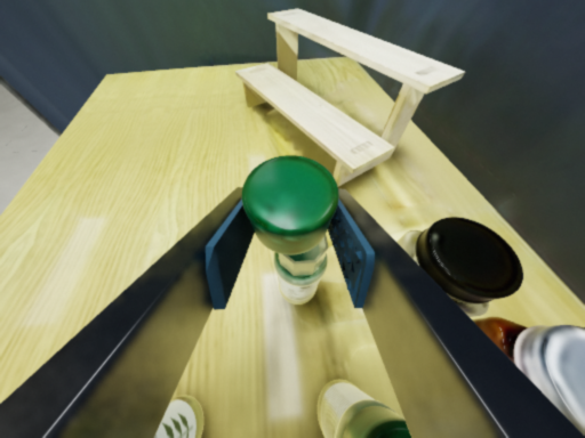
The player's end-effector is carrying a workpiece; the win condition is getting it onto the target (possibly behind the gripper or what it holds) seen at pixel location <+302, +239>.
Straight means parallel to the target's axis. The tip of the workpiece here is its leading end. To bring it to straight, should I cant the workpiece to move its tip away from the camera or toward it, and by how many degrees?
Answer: Tip toward the camera, 5°

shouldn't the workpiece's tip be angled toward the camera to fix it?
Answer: yes

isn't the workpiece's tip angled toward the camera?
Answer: no

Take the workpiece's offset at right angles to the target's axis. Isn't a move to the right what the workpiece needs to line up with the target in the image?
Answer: Yes

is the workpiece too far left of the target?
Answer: yes
